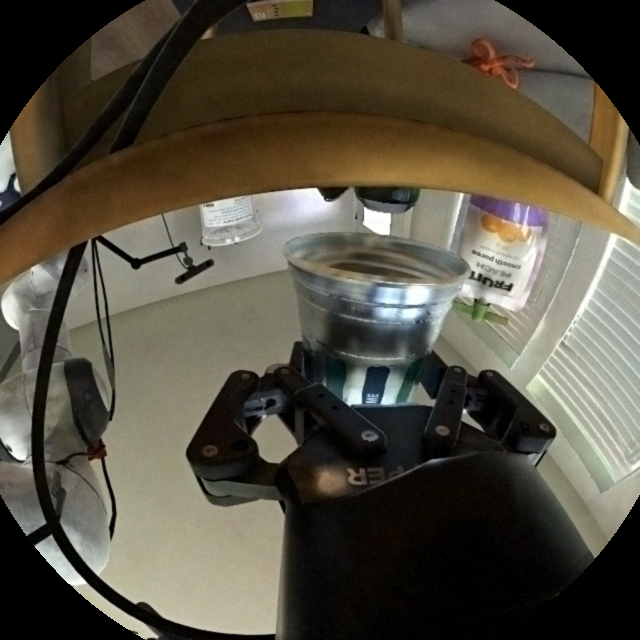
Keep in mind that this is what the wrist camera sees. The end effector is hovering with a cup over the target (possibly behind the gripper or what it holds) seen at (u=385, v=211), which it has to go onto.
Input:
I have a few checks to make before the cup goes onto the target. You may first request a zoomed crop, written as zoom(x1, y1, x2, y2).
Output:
zoom(210, 180, 460, 430)
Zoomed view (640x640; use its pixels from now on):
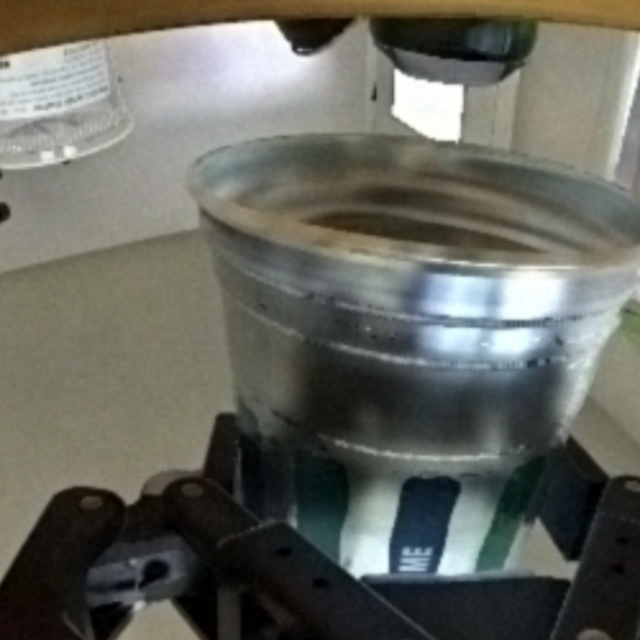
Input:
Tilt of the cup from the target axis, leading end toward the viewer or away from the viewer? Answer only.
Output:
Away
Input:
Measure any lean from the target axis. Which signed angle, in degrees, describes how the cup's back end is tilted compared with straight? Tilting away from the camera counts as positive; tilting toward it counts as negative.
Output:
-11°
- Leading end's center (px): (430, 171)
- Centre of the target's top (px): (448, 79)
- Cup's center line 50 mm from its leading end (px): (403, 387)
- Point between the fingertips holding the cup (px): (383, 436)
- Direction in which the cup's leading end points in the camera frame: [0.03, -0.87, -0.49]
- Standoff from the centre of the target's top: 19 mm
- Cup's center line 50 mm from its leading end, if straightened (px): (408, 363)
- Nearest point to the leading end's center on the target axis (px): (439, 172)
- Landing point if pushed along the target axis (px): (437, 78)
